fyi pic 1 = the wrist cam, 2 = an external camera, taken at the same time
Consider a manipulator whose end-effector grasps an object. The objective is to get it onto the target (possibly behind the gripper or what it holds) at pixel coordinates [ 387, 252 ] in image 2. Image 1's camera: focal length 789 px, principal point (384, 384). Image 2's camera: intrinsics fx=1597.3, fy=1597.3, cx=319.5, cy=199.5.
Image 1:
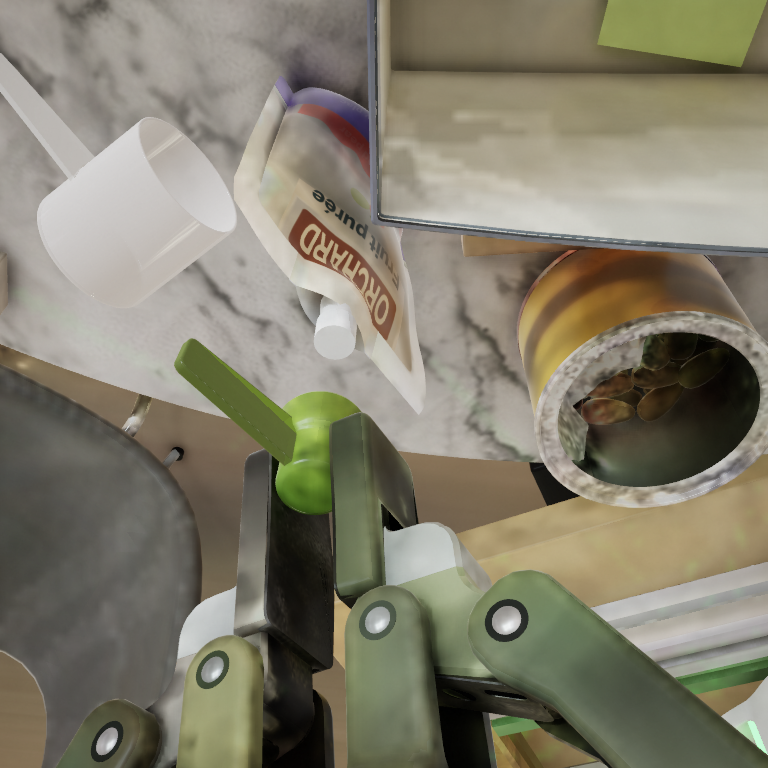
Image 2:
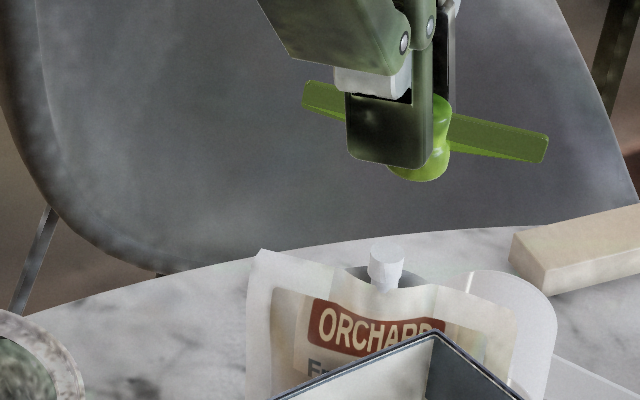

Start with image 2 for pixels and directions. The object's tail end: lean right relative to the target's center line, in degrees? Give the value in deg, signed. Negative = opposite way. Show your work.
Leading end at (412, 164)
10 mm back along its center line: (420, 136)
If it were straight, that would be at (417, 134)
The difference has a component of 2.6 px right
At about 3.79 px/mm, that's 2.6 / 3.79 = 0.7 mm
Its tail end leans asin(0.7 / 10) = 4° that way, so its leading end points left
So: +4

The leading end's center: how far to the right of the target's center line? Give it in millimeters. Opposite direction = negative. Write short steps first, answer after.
Leading end at (412, 164), target at (387, 252)
Gap along the axis ≈ 33.8 mm
Pushed straight on, it lands at (397, 259)
Its miss has a component of 10.5 px right
Scale that way ≈ 3.55 px/mm
Offset = 10.5 / 3.55 = 3.0 mm
So: +3.0

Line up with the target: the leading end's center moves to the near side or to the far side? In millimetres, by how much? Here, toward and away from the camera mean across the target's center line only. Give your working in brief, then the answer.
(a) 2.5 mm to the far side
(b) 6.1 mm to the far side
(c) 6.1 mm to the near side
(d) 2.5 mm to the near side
Image 2: leading end at (412, 164), target at (387, 252)
Image 1: leading end at (323, 422), target at (334, 342)
Let g be the gap along the axis, d the offset away from image 2's camera, and s the offset to the right in image 2
s ≈ 2.9 mm
In image 2 it looks 24.3 mm out along the axis: 0.77 g + 0.64 d = 24.3
In image 1 it looks -0.5 mm across the axis (right is positive): -0.66 d - 0.75 s = -0.5
Solving: g = 33.7 mm, d = -2.5 mm
So: a
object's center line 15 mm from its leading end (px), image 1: (316, 470)
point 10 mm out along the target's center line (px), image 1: (331, 367)
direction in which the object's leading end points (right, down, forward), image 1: [0.02, -0.54, 0.84]
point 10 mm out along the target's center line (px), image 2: (391, 225)
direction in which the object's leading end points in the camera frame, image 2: [-0.16, 0.74, 0.66]
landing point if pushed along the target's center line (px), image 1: (333, 328)

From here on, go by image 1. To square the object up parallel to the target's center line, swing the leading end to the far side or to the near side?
near side

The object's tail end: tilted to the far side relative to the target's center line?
no

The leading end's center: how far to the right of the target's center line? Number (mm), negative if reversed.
-0.5
